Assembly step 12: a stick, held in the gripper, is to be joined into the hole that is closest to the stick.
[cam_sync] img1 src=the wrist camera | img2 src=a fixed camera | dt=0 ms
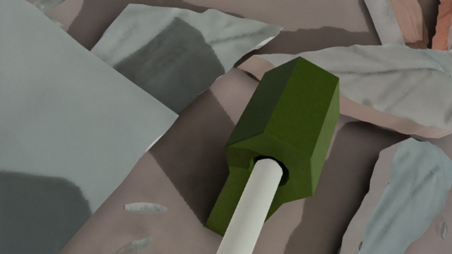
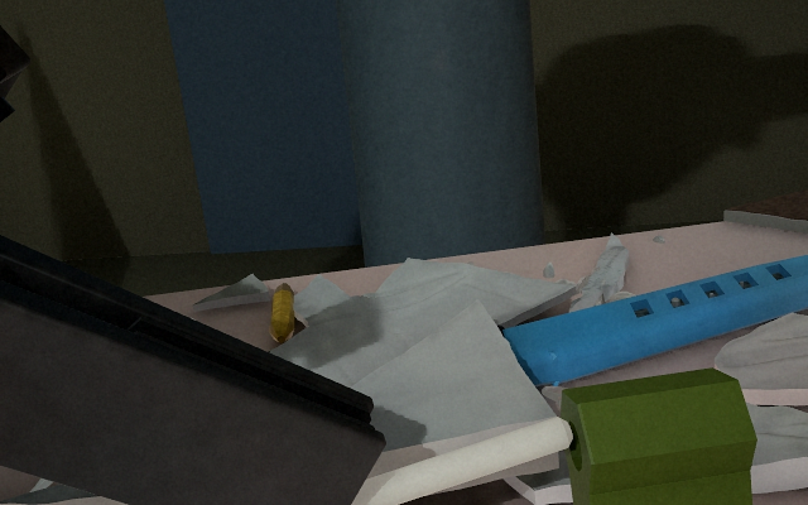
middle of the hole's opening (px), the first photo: (268, 171)
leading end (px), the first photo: (270, 163)
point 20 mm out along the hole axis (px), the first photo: (242, 232)
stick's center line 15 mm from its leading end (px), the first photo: (250, 214)
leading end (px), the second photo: (569, 430)
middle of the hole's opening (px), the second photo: (574, 446)
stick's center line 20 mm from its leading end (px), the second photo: (481, 459)
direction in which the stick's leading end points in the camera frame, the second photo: [0.95, -0.29, 0.09]
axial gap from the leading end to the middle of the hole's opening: 0.6 mm
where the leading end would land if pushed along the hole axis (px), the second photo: (571, 429)
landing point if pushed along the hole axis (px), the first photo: (271, 162)
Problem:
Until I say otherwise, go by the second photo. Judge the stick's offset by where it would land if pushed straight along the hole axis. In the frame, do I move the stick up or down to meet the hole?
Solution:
down
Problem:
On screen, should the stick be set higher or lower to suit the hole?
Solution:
lower
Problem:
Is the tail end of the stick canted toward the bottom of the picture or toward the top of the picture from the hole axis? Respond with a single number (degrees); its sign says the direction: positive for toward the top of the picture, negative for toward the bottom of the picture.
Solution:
-9
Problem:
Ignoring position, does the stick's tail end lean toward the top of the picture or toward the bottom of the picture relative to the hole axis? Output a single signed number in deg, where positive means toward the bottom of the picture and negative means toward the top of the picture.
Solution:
9
